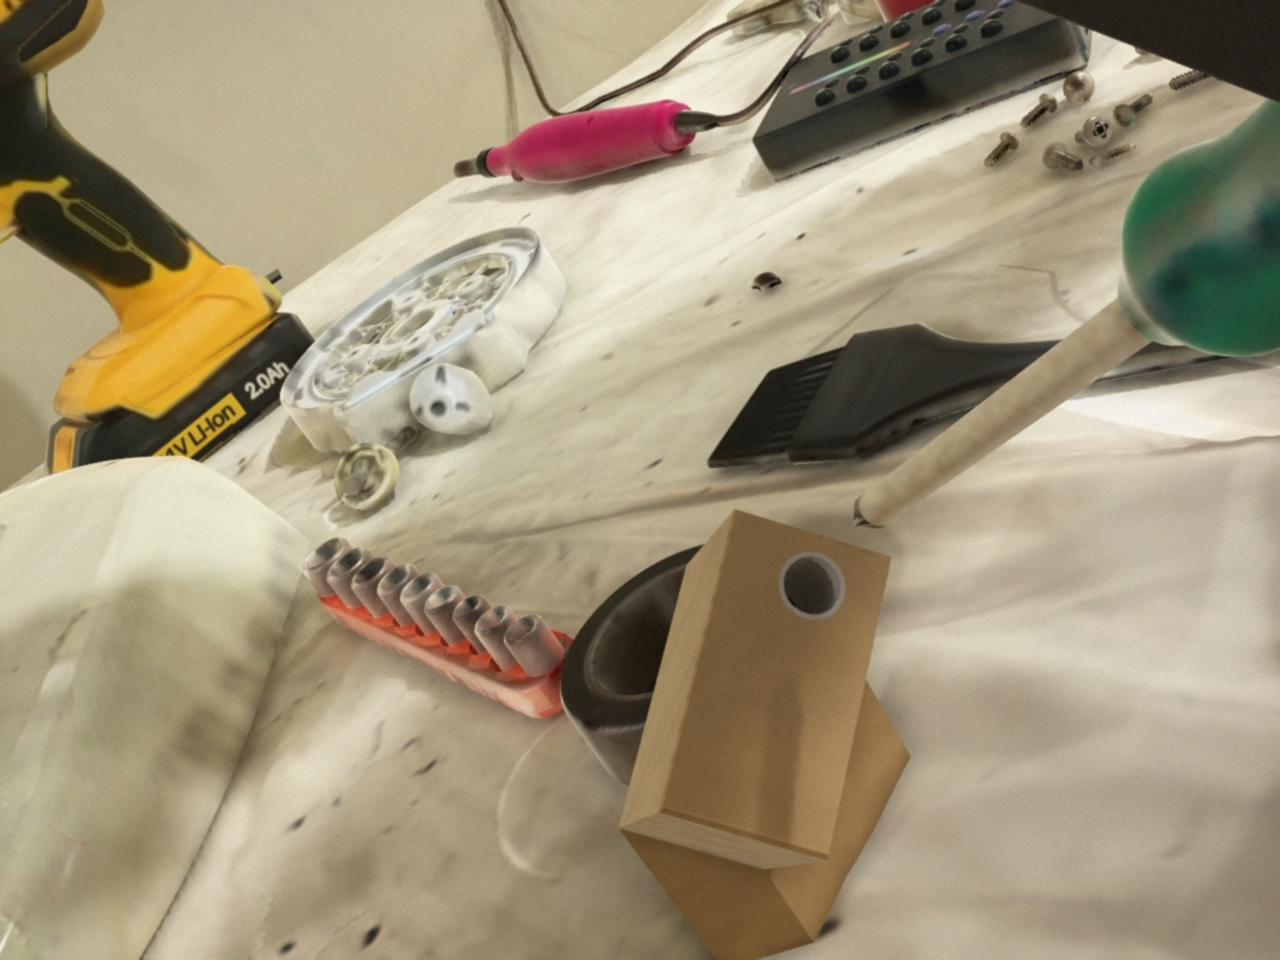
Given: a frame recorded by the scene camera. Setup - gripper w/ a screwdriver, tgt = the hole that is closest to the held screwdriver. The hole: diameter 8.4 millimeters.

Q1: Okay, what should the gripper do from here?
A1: Tilt the screwdriver's back end 3° to the left, pivoting on its leading end. Shift the screwdriver 3.4 mm toward the bottom of the picture. Then slide it straight in.
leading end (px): (857, 521)
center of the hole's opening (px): (812, 585)
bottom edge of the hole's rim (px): (813, 614)
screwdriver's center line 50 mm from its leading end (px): (1040, 390)
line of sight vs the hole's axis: 21°
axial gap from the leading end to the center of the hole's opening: 22.7 mm
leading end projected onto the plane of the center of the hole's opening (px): (809, 562)
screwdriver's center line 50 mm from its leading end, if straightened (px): (1016, 388)
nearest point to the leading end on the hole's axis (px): (861, 547)
